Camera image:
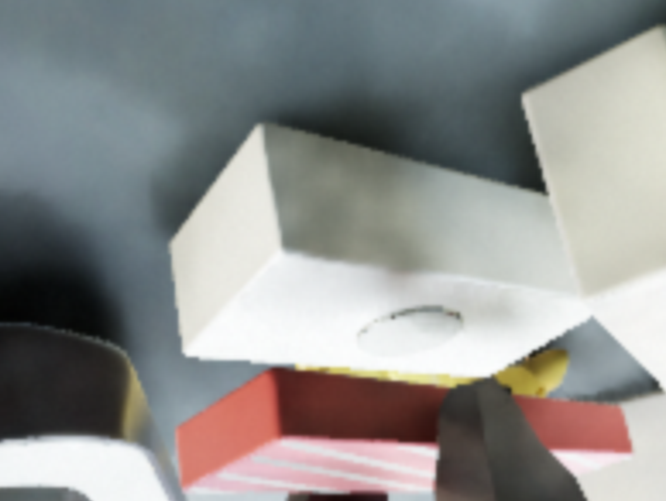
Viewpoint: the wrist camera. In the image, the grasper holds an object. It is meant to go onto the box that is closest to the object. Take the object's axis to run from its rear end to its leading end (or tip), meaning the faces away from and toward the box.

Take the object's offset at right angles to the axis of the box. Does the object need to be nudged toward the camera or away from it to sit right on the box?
Away from it
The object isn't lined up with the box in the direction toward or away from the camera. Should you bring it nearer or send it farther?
Farther
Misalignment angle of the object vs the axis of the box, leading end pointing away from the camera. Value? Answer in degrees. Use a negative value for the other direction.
-1
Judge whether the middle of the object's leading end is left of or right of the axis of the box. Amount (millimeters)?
left, 0.2 mm
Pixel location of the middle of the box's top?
(411, 335)
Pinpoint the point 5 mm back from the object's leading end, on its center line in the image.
(433, 445)
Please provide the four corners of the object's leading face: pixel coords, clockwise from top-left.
(170, 428), (272, 363), (625, 405), (519, 445)
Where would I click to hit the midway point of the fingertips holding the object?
(407, 414)
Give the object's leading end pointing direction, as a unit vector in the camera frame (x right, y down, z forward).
[-0.17, -0.94, 0.28]
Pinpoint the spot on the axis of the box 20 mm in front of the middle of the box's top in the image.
(434, 444)
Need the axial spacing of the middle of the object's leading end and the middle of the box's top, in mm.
17.7 mm
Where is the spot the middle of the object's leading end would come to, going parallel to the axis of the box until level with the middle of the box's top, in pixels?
(405, 313)
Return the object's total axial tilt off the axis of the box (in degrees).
2 deg
